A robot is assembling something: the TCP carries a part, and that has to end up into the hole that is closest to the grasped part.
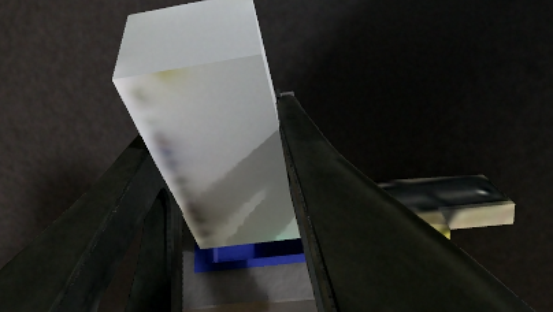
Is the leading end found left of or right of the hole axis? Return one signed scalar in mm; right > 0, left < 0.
0.6

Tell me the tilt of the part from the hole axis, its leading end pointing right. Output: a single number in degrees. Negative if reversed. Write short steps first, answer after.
Leading end at (248, 206)
50 mm back along its center line: (217, 86)
If it were straight, that would be at (216, 82)
The difference has a component of 0.4 px right
At about 4.34 px/mm, that's 0.4 / 4.34 = 0.1 mm
Its back end leans asin(0.1 / 50) = 0° that way
So: 0

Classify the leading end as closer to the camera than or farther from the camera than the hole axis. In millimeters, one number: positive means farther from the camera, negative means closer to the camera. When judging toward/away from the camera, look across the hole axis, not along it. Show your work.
Leading end at (248, 206), hole at (251, 223)
Gap along the axis ≈ 15.6 mm
Pushed straight in, it lands at (255, 233)
Its miss has a component of 10.7 px closer to the camera
Scale that way ≈ 2.68 px/mm
Offset = 10.7 / 2.68 = 4.0 mm
So: -4.0

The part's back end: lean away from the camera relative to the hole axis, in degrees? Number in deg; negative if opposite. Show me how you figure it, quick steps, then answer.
Leading end at (248, 206)
50 mm back along its center line: (217, 86)
If it were straight, that would be at (216, 82)
The difference has a component of 4.5 px closer to the camera
At about 2.69 px/mm, that's 4.5 / 2.69 = 1.7 mm
Its back end leans asin(1.7 / 50) = 2° that way, so its leading end points farther from the camera
So: -2

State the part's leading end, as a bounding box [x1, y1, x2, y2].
[200, 168, 305, 249]

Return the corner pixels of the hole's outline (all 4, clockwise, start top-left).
(205, 199), (293, 188), (305, 253), (205, 263)

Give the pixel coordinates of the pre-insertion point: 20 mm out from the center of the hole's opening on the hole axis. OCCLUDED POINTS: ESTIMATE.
(241, 188)

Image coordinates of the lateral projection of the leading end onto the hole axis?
(244, 196)
